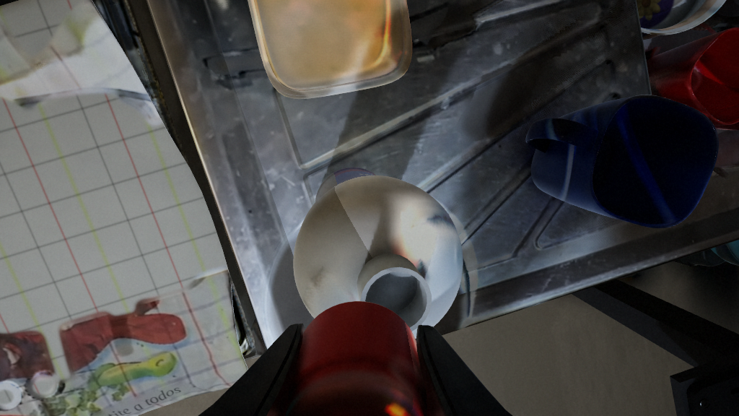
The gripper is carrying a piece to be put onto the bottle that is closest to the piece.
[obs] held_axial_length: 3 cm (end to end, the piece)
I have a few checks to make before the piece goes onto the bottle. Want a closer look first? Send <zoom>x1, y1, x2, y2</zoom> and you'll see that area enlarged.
<zoom>260, 176, 500, 416</zoom>
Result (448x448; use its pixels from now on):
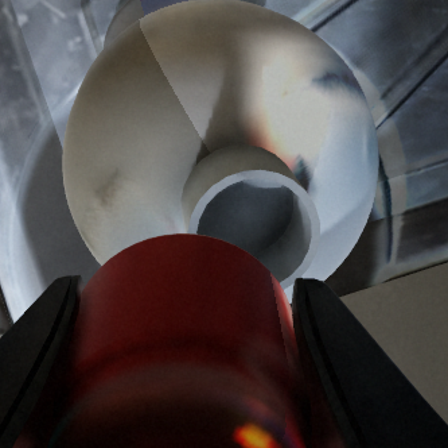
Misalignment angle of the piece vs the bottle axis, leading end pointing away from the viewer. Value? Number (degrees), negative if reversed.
-3
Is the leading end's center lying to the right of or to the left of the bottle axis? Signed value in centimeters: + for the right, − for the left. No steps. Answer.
-1.36
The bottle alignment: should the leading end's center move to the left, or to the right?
right
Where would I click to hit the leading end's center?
(183, 329)
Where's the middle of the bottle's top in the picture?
(254, 235)
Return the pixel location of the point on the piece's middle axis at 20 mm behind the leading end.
(180, 442)
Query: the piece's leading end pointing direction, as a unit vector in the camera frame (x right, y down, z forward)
[-0.01, -0.22, 0.97]
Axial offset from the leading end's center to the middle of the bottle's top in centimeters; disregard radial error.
2.72 cm
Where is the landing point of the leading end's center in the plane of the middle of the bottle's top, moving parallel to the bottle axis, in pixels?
(171, 246)
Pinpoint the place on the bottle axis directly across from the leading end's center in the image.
(289, 314)
